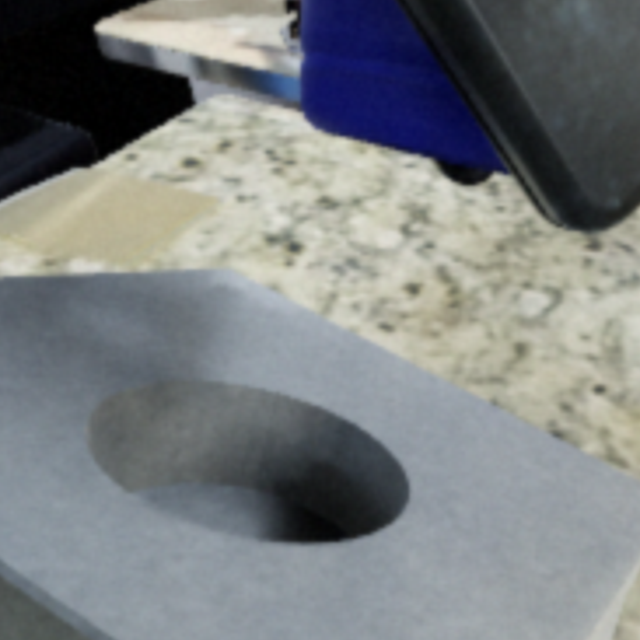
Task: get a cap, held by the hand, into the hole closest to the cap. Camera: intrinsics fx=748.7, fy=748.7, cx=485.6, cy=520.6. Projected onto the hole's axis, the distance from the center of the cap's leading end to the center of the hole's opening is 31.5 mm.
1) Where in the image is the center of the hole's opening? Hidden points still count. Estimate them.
[260, 452]
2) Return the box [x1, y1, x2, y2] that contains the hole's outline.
[85, 380, 409, 544]
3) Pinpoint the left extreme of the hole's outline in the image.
[95, 407]
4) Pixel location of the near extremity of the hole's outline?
[226, 534]
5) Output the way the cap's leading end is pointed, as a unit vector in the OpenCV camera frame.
[-0.20, 0.90, 0.40]
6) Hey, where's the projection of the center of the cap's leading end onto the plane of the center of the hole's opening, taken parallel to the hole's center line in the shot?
[369, 437]
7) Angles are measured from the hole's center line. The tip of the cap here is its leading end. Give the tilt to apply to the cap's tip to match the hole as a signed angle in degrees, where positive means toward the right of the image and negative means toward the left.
-8°
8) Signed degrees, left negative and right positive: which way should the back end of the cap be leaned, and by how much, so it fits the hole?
+8°
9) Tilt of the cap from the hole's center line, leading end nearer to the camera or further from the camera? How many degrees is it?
Nearer, 6 degrees
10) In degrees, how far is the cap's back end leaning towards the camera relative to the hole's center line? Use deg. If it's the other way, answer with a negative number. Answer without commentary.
-6
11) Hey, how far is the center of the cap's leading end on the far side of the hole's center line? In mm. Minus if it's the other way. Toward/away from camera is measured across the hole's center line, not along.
+10.9
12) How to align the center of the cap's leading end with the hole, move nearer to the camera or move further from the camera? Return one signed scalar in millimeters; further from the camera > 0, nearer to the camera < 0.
-10.9
